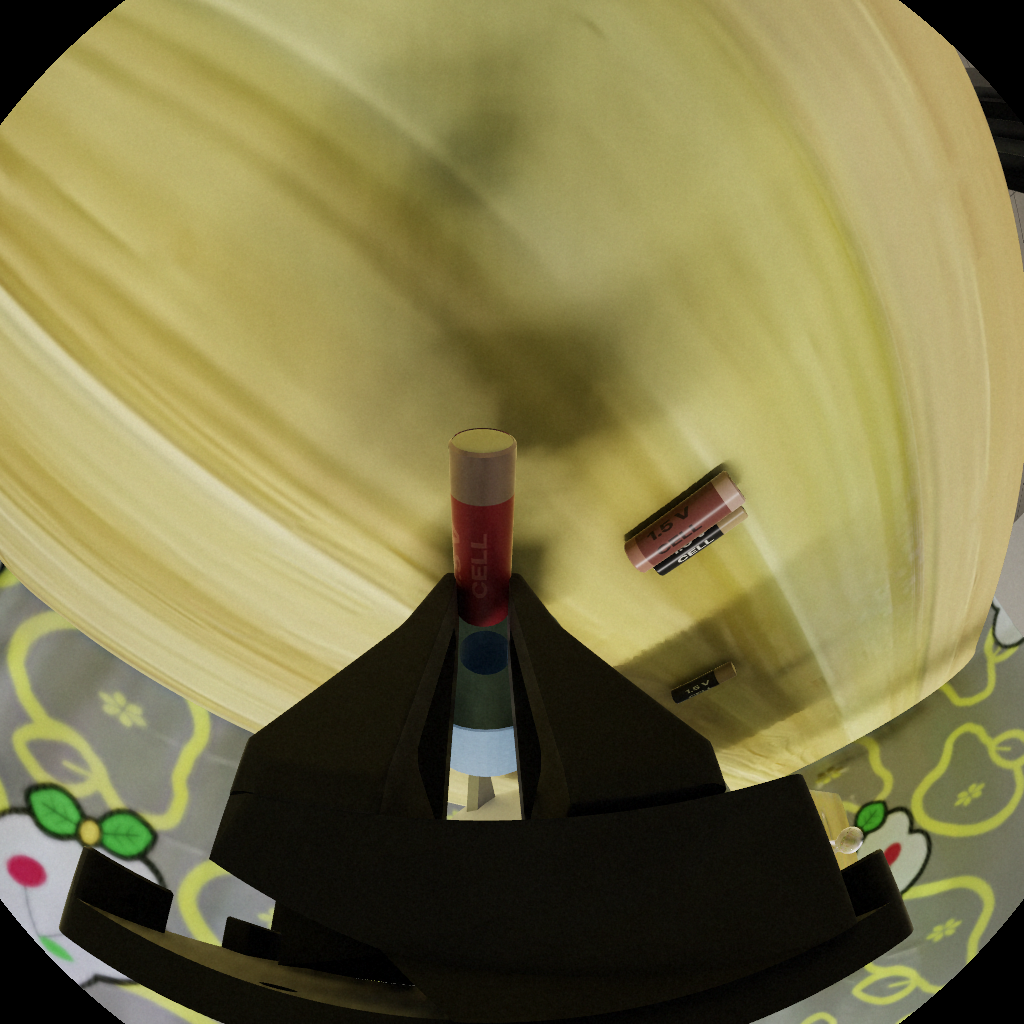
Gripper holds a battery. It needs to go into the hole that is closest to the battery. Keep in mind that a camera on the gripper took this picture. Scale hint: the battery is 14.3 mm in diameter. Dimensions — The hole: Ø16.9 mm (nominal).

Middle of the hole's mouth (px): (485, 652)
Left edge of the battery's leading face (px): (457, 611)
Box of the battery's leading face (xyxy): [457, 594, 508, 630]
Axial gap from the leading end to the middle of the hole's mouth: 23.8 mm
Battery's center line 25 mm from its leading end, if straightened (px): (483, 545)
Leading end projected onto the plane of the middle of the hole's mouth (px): (483, 657)
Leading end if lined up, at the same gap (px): (485, 605)
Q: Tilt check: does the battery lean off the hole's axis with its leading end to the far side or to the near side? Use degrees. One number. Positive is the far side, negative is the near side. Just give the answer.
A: -6
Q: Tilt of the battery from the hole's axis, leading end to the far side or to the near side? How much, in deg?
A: Near side, 6°
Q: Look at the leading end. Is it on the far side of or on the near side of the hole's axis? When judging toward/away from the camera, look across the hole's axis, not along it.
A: Near side
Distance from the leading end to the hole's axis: 2.2 mm
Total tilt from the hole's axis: 6°
